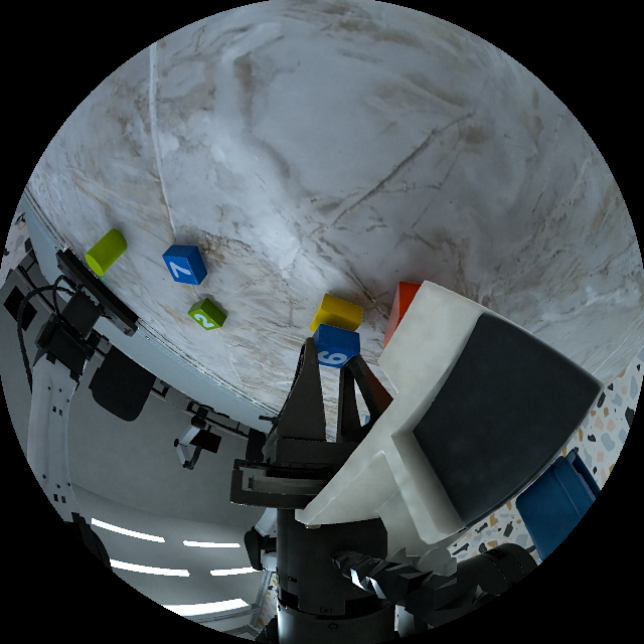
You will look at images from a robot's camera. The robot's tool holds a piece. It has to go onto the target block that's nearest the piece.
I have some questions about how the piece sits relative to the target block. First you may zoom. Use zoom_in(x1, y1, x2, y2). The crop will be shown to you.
zoom_in(290, 280, 400, 390)
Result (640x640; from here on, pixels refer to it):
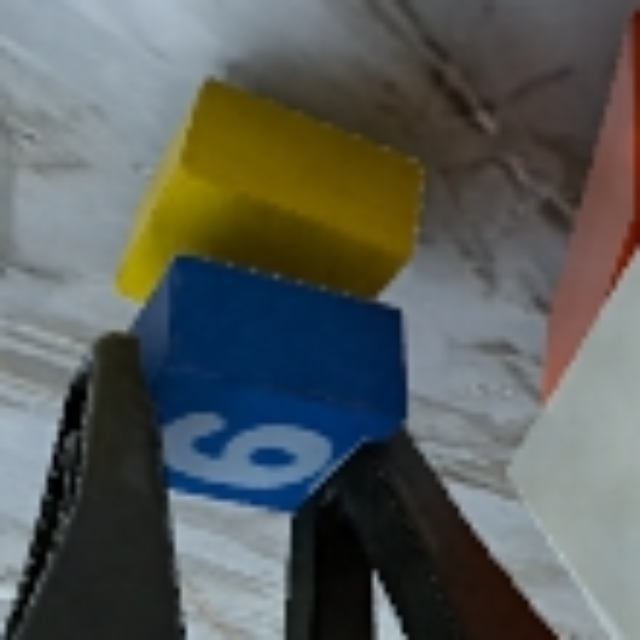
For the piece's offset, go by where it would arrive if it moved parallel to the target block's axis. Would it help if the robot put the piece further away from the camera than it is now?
No
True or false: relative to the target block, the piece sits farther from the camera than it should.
True
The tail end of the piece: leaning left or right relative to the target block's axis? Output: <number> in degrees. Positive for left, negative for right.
-10
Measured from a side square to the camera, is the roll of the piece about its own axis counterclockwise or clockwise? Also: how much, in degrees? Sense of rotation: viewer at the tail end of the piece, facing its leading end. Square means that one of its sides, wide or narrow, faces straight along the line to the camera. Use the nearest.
22 deg clockwise
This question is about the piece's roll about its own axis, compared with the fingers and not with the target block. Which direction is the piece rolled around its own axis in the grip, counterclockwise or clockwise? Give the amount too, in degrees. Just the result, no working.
1 deg clockwise
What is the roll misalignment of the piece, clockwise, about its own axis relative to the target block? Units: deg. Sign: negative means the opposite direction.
+2
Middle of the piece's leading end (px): (247, 338)
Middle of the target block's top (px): (253, 279)
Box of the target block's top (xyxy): [109, 168, 414, 371]
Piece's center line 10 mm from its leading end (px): (245, 412)
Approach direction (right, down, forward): [0.21, -0.78, 0.59]
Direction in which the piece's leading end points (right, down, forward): [0.04, -0.80, 0.60]
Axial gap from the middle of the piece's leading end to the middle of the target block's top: 6 mm
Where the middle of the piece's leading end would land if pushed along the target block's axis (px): (256, 295)
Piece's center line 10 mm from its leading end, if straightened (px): (230, 410)
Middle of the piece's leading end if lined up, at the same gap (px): (243, 323)
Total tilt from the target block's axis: 10 deg
